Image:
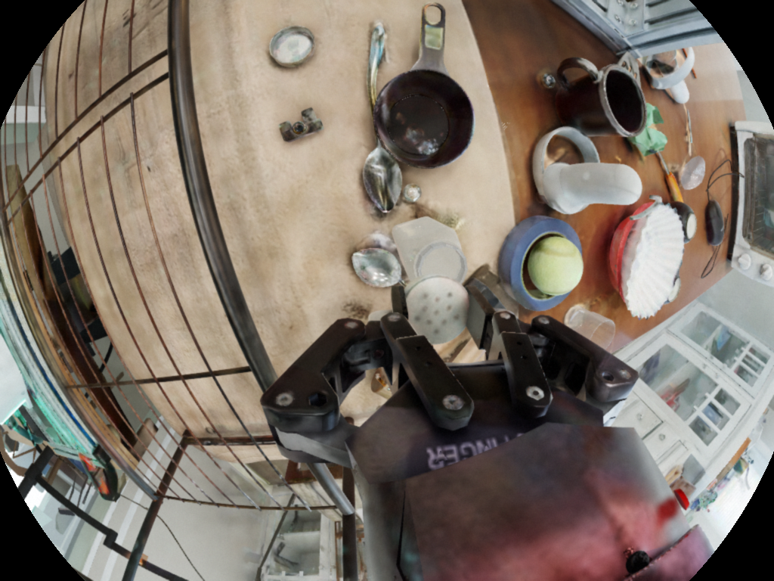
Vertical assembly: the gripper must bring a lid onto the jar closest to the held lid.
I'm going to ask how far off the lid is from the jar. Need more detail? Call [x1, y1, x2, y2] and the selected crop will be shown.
[360, 230, 510, 380]
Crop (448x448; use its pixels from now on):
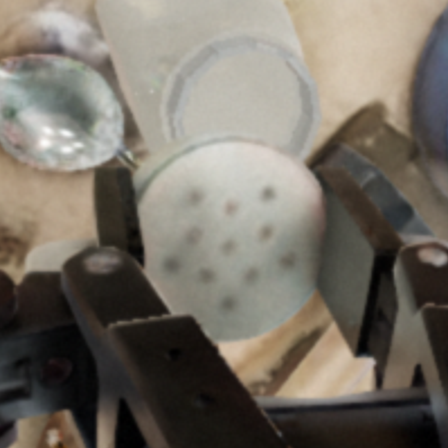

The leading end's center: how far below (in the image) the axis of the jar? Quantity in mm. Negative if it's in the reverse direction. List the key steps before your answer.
Leading end at [214, 226], jar at [249, 119]
Gap along the axis ≈ 23.7 mm
Pushed straight on, it lands at [190, 183]
Its miss has a component of 63.3 px toward the bottom of the picture
Scale that way ≈ 4.15 px/mm
Offset = 63.3 / 4.15 = 15.3 mm
Answer: 15.3

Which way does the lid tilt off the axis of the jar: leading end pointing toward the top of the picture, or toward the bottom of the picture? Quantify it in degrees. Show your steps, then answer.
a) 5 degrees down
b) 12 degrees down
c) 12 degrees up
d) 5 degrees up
Leading end at [214, 226]
10 mm back along its center line: [224, 237]
If it were straight, that would be at [226, 247]
The difference has a component of 9.9 px toward the top of the picture
At about 4.68 px/mm, that's 9.9 / 4.68 = 2.1 mm
Its rear end leans asin(2.1 / 10) = 12° that way, so its leading end points toward the bottom of the picture
Answer: b

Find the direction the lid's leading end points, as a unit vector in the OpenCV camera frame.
[-0.04, -0.16, 0.99]
